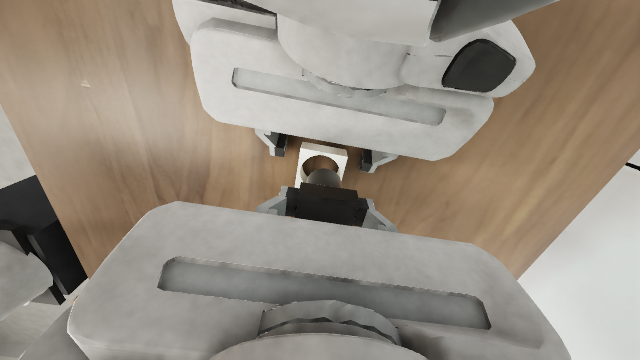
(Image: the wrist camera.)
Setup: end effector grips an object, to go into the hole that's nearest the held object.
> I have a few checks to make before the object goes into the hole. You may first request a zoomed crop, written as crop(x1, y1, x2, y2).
crop(290, 130, 410, 250)
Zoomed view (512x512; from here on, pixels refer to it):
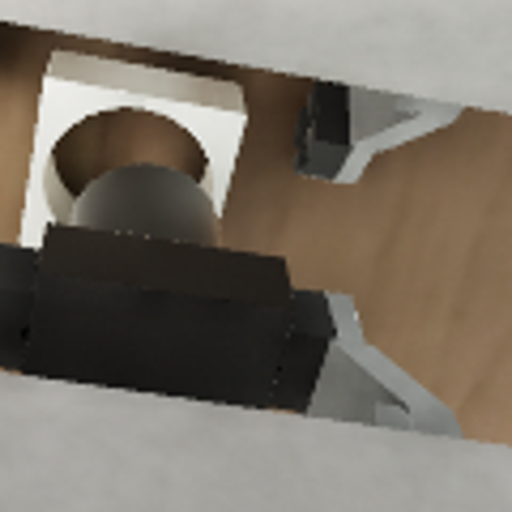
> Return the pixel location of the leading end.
(144, 227)
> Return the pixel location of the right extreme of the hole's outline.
(212, 190)
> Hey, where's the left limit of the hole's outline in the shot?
(43, 181)
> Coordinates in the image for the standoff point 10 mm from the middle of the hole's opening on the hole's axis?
(126, 205)
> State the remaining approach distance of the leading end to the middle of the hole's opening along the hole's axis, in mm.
3.3 mm
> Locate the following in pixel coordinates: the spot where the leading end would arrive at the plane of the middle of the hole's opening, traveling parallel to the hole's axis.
(144, 221)
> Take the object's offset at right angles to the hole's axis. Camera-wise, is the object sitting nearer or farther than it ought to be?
farther
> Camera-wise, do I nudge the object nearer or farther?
nearer
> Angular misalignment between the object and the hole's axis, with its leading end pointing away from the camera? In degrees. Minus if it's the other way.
-1
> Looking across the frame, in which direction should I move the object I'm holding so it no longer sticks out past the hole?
To the left.
